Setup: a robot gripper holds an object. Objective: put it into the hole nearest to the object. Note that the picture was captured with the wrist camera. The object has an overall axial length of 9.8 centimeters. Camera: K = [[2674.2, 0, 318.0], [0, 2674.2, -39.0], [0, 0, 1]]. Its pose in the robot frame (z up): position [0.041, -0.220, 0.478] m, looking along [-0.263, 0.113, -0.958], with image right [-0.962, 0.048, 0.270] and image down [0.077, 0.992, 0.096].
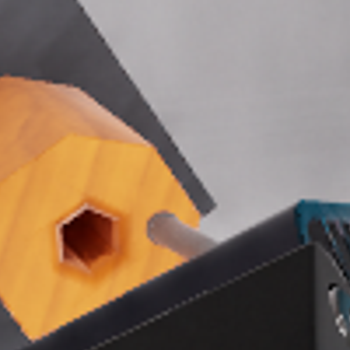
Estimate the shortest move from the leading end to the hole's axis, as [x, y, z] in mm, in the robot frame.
[4.6, 3.7, 0.0]
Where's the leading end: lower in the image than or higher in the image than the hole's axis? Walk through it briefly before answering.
Leading end at (157, 225), hole at (92, 242)
Gap along the axis ≈ 12.1 mm
Pushed straight in, it lands at (133, 203)
Its miss has a component of 37.2 px up in the image
Scale that way ≈ 9.43 px/mm
Offset = 37.2 / 9.43 = 3.9 mm
Answer: Higher
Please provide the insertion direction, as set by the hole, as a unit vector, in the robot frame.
[0.00, 0.00, -1.00]
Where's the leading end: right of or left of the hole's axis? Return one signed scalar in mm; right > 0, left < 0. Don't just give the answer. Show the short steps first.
Leading end at (157, 225), hole at (92, 242)
Gap along the axis ≈ 12.1 mm
Pushed straight in, it lands at (133, 203)
Its miss has a component of 41.1 px right
Scale that way ≈ 9.42 px/mm
Offset = 41.1 / 9.42 = 4.4 mm
Answer: +4.4
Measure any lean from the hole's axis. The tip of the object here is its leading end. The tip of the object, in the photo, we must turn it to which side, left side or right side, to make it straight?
right
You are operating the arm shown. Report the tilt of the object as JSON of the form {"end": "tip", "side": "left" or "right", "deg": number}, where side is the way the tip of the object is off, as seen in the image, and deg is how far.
{"end": "tip", "side": "left", "deg": 5}
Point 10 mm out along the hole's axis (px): (111, 262)
